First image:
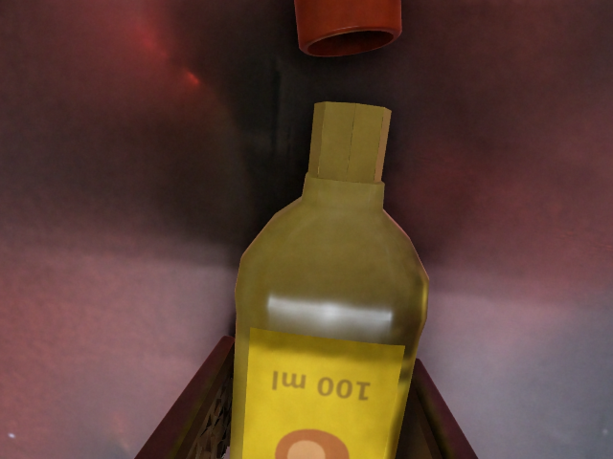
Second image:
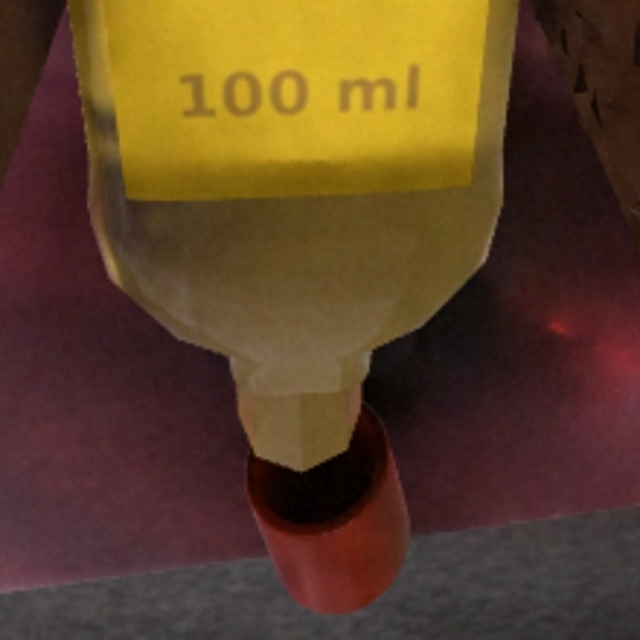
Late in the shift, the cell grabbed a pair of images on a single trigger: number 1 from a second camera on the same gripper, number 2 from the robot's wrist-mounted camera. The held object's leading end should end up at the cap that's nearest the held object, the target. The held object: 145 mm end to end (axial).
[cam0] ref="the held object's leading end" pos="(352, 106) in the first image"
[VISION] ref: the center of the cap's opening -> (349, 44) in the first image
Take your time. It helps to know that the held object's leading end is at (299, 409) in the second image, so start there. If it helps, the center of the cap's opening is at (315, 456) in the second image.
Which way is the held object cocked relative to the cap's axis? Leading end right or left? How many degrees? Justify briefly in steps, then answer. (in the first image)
Leading end at (352, 106)
50 mm back along its center line: (326, 322)
If it were straight, that would be at (368, 322)
The difference has a component of 41.5 px left
At about 4.11 px/mm, that's 41.5 / 4.11 = 10.1 mm
Its tail end leans asin(10.1 / 50) = 12° that way, so its leading end points right
Final answer: 12° right
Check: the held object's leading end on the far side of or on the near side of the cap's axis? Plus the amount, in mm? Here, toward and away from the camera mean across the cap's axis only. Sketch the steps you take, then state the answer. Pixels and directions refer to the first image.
The first image: leading end at (352, 106), cap at (349, 44)
The second image: leading end at (299, 409), cap at (315, 456)
Let g be the gap along the axis, d the offset away from the first image's camera, and s the offset to the right in the first image
s ≈ -0.2 mm
In the first image it looks 11.4 mm out along the axis: 0.98 g + 0.22 d = 11.4
In the second image it looks 5.5 mm out along the axis: 0.56 g + 0.81 d + 0.15 s = 5.5
Solving: g = 12.0 mm, d = -1.4 mm
Final answer: 1.4 mm to the near side
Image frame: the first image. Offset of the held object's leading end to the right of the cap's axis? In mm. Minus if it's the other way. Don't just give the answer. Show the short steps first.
Leading end at (352, 106), cap at (349, 44)
Gap along the axis ≈ 12.1 mm
Pushed straight in, it lands at (348, 42)
Its miss has a component of 1.2 px left
Scale that way ≈ 5.09 px/mm
Offset = 1.2 / 5.09 = 0.2 mm
Final answer: -0.2
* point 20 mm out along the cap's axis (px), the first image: (356, 145)
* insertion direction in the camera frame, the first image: [-0.11, -0.96, -0.26]
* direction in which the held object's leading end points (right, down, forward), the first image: [0.10, -0.96, -0.26]
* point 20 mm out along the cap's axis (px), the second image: (283, 358)
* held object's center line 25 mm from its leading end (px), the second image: (298, 269)
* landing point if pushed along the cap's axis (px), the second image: (318, 467)
